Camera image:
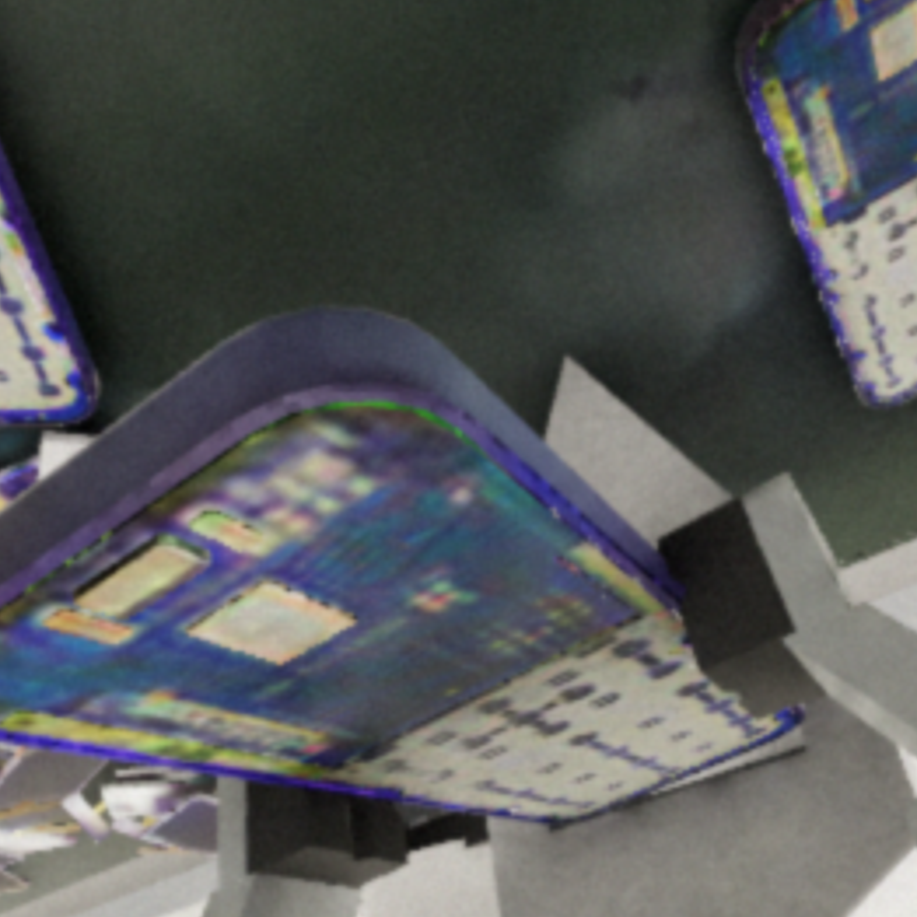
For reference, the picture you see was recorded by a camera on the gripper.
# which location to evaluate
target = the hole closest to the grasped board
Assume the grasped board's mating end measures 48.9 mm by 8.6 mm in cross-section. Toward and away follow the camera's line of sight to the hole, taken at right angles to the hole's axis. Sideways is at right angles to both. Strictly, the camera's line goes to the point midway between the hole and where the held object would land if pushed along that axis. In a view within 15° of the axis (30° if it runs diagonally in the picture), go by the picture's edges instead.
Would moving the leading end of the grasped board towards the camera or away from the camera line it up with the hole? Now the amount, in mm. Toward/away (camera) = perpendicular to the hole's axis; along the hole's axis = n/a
away, 2 mm
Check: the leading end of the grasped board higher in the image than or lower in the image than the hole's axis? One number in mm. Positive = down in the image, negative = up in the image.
-3
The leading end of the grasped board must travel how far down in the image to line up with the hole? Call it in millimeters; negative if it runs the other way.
3
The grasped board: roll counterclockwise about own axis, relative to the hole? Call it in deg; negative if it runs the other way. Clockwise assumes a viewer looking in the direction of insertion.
5
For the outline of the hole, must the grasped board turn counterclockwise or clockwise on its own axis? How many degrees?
clockwise, 5°
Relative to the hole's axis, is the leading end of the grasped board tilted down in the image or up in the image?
up
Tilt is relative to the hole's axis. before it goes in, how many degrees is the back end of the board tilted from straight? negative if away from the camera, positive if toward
+3°
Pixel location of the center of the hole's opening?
(664, 768)
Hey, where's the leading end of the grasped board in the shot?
(679, 757)
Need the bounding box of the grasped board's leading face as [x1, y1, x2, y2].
[585, 700, 787, 817]
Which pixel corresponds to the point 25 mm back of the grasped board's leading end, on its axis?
(623, 734)
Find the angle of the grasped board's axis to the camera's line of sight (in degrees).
21°
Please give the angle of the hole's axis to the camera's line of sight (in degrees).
25°
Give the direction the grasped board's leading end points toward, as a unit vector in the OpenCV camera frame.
[0.46, 0.28, 0.84]
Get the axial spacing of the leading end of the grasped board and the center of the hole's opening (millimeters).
2 mm
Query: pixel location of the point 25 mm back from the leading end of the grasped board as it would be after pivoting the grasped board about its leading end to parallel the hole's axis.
(620, 722)
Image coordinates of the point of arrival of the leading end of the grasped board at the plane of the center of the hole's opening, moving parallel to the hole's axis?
(683, 760)
